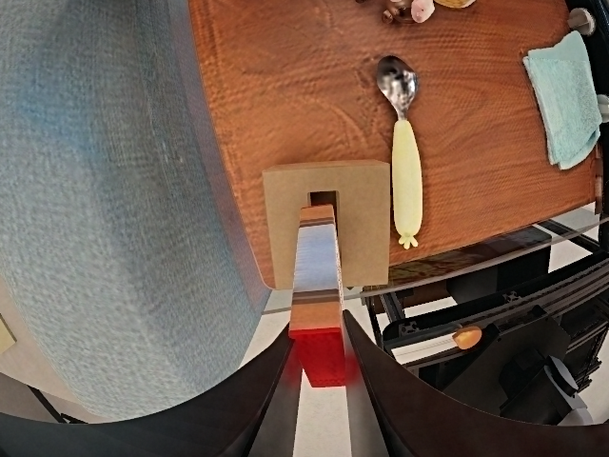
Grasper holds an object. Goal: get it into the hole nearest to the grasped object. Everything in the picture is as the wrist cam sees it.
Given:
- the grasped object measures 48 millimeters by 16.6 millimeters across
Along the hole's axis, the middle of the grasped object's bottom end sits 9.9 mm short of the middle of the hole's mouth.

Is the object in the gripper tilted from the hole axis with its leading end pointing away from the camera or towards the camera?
towards
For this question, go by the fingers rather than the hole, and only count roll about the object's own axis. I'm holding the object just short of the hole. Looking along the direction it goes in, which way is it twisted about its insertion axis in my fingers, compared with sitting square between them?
Counterclockwise
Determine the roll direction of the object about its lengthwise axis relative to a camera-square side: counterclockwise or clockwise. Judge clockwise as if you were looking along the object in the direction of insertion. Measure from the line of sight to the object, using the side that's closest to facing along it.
counterclockwise
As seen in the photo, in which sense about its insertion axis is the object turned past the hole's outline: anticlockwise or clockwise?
anticlockwise
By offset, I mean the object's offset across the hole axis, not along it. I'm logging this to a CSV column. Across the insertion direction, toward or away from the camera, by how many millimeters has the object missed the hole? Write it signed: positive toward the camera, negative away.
-1.6
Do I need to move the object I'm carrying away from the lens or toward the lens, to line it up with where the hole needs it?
I need to move it toward the lens.
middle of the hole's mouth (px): (325, 232)
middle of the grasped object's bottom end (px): (322, 241)
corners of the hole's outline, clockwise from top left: (306, 192), (339, 190), (341, 269), (312, 271)
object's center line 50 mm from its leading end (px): (323, 313)
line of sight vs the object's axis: 39°
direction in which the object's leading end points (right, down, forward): [0.04, -0.59, 0.81]
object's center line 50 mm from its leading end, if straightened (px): (323, 284)
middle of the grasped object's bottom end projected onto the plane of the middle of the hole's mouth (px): (322, 235)
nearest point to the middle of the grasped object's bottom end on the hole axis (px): (325, 238)
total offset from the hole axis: 2.3 mm
